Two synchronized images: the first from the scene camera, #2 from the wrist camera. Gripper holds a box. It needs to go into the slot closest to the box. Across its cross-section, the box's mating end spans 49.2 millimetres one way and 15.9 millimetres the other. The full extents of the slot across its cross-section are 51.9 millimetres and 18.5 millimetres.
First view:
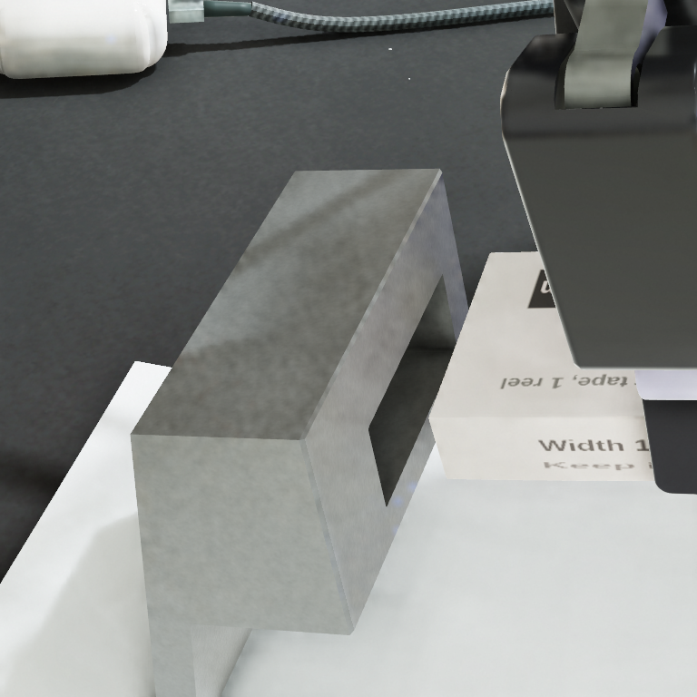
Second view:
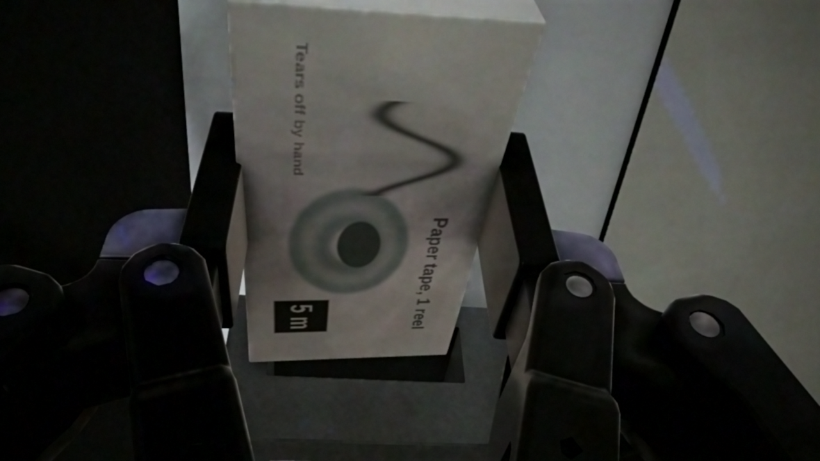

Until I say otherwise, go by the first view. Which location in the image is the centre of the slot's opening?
(415, 386)
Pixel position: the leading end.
(467, 362)
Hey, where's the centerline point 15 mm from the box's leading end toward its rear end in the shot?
(542, 362)
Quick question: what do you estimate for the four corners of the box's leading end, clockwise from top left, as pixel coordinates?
(488, 251), (504, 312), (446, 479), (427, 418)
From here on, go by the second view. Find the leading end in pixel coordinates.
(348, 333)
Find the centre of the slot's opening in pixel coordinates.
(367, 350)
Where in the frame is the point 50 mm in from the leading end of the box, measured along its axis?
(366, 188)
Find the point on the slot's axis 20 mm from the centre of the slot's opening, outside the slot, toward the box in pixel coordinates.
(375, 302)
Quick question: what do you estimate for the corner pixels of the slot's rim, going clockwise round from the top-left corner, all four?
(273, 318), (459, 327), (465, 383), (265, 375)
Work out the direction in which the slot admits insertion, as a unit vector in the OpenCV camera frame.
[-0.13, 0.71, 0.69]
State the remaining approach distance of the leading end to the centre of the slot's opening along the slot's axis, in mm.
9 mm
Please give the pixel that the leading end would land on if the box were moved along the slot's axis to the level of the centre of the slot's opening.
(346, 354)
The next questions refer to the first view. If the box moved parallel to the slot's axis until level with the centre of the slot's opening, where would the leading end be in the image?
(421, 361)
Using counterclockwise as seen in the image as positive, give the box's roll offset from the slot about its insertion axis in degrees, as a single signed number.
6
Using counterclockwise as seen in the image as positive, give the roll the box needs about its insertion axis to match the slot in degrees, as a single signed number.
-6
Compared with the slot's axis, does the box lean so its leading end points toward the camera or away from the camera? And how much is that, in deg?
away, 1 degree
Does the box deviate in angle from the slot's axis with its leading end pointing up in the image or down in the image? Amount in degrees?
down, 1 degree
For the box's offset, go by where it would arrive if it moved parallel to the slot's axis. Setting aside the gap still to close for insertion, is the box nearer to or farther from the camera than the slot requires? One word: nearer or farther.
farther
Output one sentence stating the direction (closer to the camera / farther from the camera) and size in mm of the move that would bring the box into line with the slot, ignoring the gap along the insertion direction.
Move it 4 mm closer to the camera.
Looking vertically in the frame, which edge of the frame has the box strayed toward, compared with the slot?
The top edge
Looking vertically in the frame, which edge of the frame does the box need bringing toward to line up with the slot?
The bottom edge
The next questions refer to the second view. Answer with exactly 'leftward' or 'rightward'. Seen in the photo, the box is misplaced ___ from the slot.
leftward
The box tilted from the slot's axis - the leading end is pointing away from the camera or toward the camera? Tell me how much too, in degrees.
away, 1 degree
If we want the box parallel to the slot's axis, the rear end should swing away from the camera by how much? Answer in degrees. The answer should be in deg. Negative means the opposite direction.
1
